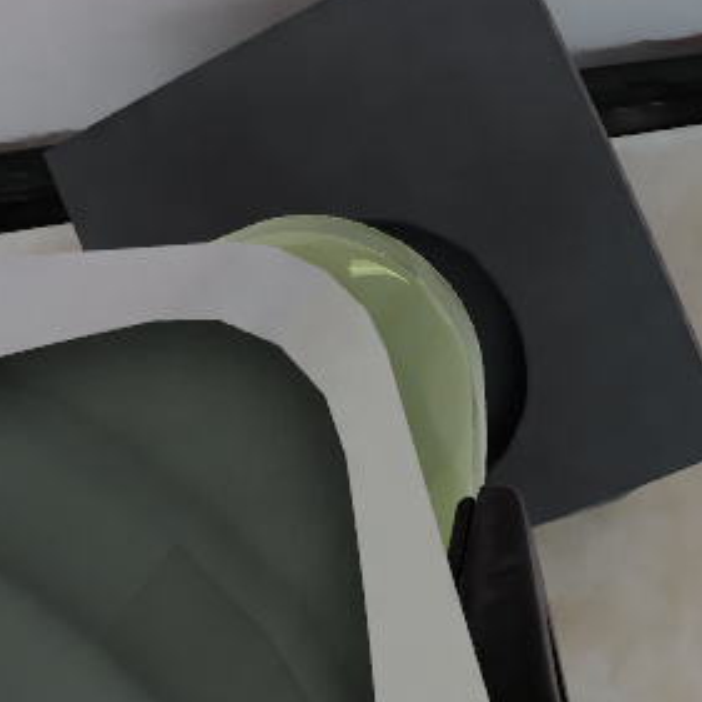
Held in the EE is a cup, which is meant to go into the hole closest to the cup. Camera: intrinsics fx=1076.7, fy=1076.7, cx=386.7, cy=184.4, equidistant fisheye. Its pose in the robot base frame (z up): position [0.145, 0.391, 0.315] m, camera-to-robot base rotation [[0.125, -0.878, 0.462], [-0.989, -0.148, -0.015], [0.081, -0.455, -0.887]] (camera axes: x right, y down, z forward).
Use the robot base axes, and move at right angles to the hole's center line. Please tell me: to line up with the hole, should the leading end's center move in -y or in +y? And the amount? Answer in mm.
3.4 mm -y
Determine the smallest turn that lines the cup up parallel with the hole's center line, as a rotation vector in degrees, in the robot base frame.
[-1, 11, -4]
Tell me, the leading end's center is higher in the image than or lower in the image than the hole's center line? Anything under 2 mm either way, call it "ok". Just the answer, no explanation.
higher
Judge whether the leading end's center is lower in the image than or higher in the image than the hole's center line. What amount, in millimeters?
7.3 mm higher
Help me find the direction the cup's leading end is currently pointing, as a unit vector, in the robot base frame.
[0.70, -0.19, -0.69]
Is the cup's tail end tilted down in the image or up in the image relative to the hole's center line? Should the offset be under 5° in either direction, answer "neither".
down
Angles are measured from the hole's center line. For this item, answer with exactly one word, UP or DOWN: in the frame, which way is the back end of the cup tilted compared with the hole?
DOWN
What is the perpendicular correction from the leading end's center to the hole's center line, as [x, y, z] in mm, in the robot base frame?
[-6.2, -3.4, -3.1]
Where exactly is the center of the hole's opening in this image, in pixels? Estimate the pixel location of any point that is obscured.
(374, 370)
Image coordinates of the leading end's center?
(325, 365)
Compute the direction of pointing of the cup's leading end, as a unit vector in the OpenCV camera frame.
[0.22, -0.27, 0.94]
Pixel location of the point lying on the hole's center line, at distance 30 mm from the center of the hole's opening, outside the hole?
(332, 407)
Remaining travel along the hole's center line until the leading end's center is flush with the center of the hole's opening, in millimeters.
27.0 mm
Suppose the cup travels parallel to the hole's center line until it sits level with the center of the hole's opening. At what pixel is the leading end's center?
(363, 337)
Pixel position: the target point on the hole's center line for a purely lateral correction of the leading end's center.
(337, 403)
